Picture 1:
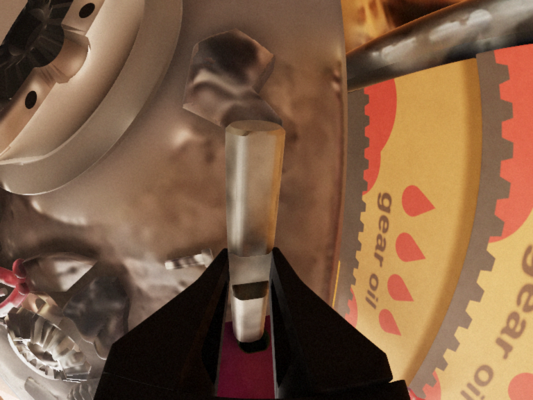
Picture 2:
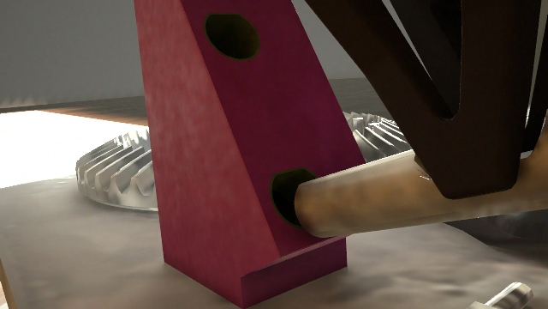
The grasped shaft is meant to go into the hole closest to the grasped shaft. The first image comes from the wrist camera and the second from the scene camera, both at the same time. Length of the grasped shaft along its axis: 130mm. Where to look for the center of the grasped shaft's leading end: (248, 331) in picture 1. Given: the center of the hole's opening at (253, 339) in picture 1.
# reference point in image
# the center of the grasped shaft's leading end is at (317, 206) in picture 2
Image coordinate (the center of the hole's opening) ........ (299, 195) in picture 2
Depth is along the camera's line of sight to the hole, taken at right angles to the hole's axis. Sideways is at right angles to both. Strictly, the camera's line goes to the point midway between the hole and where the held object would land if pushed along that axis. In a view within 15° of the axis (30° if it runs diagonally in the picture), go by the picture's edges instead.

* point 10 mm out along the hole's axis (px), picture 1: (253, 335)
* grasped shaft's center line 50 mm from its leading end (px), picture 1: (249, 286)
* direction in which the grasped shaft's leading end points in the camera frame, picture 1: [-0.07, 0.86, 0.51]
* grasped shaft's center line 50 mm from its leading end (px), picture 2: (444, 178)
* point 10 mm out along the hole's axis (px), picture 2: (316, 184)
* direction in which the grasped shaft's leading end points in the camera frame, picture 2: [-0.51, 0.22, 0.83]
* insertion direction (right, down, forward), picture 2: [-0.48, 0.41, 0.78]
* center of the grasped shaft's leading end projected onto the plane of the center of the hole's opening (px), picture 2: (311, 209)
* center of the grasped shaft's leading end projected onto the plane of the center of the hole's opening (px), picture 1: (248, 332)
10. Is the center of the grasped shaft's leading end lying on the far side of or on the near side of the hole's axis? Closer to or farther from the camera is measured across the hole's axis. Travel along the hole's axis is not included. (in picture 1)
far side
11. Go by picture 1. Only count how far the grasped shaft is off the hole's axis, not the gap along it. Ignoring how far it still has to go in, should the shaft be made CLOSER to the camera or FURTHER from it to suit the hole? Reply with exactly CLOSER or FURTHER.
CLOSER
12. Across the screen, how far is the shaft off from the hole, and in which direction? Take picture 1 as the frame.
3.8 mm to the left
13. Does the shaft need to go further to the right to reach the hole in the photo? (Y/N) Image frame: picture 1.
Y
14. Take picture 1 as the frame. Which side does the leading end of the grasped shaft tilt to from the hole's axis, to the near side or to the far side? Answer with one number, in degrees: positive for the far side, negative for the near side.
-11
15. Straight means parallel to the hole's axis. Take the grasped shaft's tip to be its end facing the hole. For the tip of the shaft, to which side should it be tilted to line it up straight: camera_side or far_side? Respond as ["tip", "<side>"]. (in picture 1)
["tip", "far_side"]
